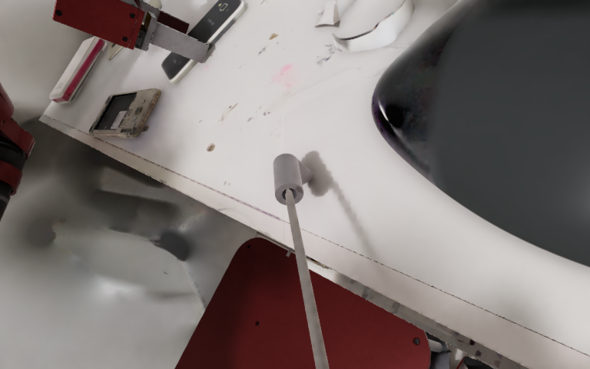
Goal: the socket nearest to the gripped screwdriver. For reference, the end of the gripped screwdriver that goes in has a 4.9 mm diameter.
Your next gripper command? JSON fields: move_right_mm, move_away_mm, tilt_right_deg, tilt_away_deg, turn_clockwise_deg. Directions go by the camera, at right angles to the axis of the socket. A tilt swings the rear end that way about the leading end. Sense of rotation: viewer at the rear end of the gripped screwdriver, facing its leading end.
{"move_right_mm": 0.7, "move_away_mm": 9.2, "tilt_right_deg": -3, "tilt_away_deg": -3, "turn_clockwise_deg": 0}

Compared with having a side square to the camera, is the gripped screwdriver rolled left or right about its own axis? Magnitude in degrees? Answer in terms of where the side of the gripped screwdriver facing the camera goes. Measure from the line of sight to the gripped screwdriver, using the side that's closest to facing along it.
Hard to tell from this view: somewhere between 0 degrees and 39 degrees right. A closer look or another angle would help.
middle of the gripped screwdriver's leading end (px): [287, 188]
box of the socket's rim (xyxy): [281, 188, 296, 200]
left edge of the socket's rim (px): [281, 195]
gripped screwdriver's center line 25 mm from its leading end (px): [293, 217]
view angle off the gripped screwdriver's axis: 41 degrees
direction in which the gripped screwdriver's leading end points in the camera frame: [-0.14, -0.63, 0.76]
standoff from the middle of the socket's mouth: 5.8 mm
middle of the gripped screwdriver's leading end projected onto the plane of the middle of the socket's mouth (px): [287, 183]
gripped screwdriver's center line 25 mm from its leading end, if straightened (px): [290, 216]
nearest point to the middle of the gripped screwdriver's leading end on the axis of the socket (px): [290, 200]
